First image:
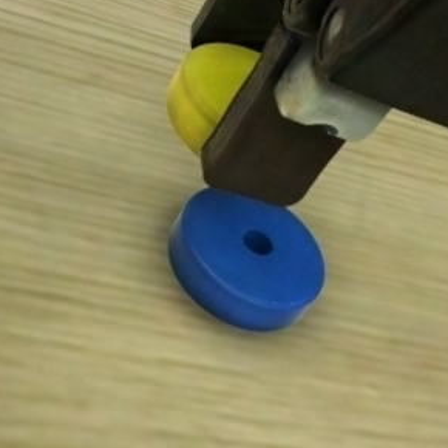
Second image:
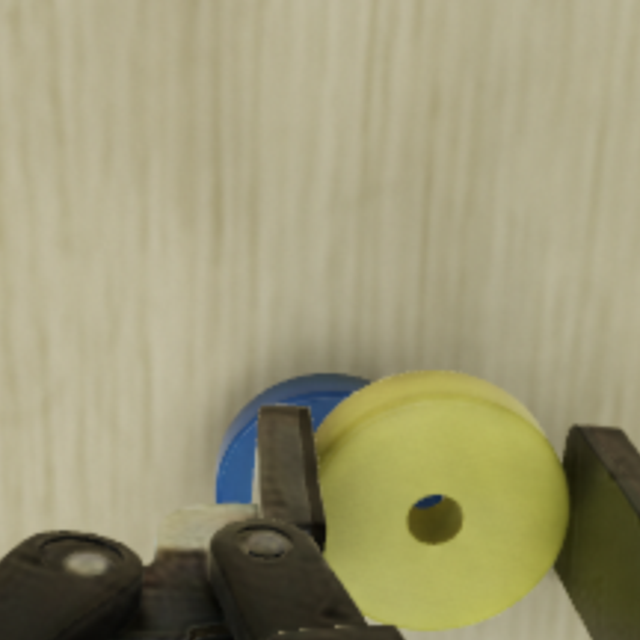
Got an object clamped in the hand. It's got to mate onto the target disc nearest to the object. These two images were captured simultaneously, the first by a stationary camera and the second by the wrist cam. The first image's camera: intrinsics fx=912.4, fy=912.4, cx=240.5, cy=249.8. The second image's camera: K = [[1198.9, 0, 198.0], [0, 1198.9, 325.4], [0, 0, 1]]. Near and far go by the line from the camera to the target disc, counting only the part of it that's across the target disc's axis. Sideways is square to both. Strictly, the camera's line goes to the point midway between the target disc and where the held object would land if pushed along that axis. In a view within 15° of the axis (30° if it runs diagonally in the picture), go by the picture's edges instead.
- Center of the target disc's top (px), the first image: [256, 241]
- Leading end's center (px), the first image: [240, 132]
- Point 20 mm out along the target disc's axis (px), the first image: [298, 182]
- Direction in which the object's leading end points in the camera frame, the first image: [-0.46, 0.64, 0.62]
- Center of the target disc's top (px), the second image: [329, 498]
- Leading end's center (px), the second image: [423, 485]
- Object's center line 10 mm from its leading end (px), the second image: [435, 519]
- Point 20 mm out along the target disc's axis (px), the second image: [339, 559]
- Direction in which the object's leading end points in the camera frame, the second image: [0.01, -0.34, 0.94]
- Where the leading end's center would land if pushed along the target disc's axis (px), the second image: [405, 429]
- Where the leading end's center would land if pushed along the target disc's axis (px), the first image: [202, 194]

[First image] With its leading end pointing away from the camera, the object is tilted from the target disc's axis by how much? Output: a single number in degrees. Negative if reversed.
-1

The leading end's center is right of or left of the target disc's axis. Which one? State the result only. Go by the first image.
Left

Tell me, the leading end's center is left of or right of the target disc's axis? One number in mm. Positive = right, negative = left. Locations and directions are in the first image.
-16.6

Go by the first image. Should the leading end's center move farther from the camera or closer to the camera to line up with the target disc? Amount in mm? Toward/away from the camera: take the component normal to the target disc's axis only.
Closer, 3.9 mm

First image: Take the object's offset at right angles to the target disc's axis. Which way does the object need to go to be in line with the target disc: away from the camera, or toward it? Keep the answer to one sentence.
It needs to go toward the camera.
